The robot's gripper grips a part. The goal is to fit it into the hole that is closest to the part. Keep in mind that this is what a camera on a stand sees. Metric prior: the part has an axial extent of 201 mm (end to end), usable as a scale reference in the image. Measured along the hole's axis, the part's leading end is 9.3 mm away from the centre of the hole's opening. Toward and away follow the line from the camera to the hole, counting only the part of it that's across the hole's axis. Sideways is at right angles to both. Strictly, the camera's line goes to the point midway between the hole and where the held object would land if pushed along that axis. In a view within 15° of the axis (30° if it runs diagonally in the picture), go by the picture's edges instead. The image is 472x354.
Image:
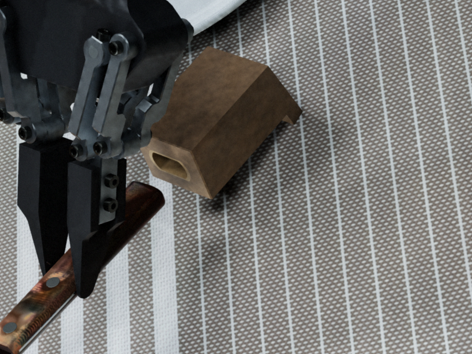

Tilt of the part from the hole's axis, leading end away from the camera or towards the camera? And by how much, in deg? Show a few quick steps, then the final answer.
If it were straight, the part would be seen about 67° from end-on
It's seen about 61° from end-on
Its tail end leans 67 - 61 = 6° towards the camera, so its leading end points away from the camera
So: away, 6 degrees

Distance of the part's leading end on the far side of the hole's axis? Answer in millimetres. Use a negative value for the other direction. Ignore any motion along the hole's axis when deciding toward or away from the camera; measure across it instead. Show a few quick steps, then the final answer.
Leading end at (151, 189), hole at (169, 165)
Gap along the axis ≈ 9.3 mm
Pushed straight in, it lands at (164, 174)
Its miss has a component of 10.1 px away from the camera
Scale that way ≈ 0.96 px/mm
Offset = 10.1 / 0.96 = 10.5 mm
So: 10.5
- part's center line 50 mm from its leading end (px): (77, 268)
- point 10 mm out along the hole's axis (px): (154, 181)
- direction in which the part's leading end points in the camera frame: [0.58, -0.63, 0.51]
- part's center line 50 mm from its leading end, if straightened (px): (75, 273)
